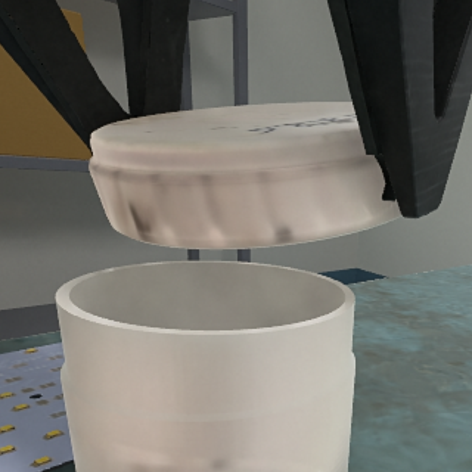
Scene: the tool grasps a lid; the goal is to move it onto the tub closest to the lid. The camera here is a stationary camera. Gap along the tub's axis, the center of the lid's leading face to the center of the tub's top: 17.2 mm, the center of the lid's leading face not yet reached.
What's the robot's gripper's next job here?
Tilt the lid's tail end 10 degrees right and 8 degrees farther from the camera, pivoting on its lower end. Move the lid 11.5 mm left and 9.2 mm closer to the camera. Then push it straight on.
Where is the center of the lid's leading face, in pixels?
[278, 199]
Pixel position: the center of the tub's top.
[219, 289]
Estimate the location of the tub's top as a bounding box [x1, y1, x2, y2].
[56, 260, 355, 334]
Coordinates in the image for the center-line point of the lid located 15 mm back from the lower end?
[264, 121]
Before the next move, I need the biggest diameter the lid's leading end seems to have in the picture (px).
318 px
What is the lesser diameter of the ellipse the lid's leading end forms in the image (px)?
78 px
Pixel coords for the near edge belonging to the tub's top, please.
[210, 335]
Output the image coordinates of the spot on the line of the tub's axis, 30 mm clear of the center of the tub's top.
[214, 124]
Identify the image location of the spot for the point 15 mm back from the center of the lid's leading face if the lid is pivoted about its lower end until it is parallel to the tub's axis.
[278, 121]
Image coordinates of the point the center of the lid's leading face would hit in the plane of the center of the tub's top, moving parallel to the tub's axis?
[277, 279]
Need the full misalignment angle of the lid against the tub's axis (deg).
13 degrees
